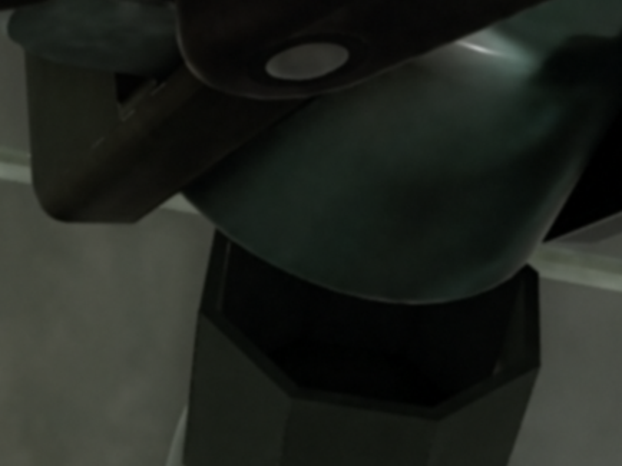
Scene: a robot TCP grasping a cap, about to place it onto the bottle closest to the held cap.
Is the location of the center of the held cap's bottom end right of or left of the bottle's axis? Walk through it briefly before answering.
Bottom at [337, 156], bottle at [373, 290]
Gap along the axis ≈ 11.2 mm
Pushed straight on, it lands at [319, 261]
Its miss has a component of 58.6 px left
Scale that way ≈ 11.49 px/mm
Offset = 58.6 / 11.49 = 5.1 mm
=> Left
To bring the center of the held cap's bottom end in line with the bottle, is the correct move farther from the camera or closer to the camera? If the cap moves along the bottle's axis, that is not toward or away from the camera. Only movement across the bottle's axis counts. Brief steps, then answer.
Bottom at [337, 156], bottle at [373, 290]
Gap along the axis ≈ 11.2 mm
Pushed straight on, it lands at [319, 261]
Its miss has a component of 18.6 px farther from the camera
Scale that way ≈ 7.46 px/mm
Offset = 18.6 / 7.46 = 2.5 mm
=> Closer
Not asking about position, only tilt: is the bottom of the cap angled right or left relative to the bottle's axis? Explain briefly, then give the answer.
Bottom at [337, 156]
10 mm back along its center line: [380, 56]
If it were straight, that would be at [354, 51]
The difference has a component of 26.4 px right
At about 12.9 px/mm, that's 26.4 / 12.9 = 2.0 mm
Its upper end leans asin(2.0 / 10) = 12° that way, so its bottom points left
=> Left
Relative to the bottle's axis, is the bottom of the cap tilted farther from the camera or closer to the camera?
Closer
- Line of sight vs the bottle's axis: 50 degrees
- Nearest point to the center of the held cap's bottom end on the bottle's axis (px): [395, 186]
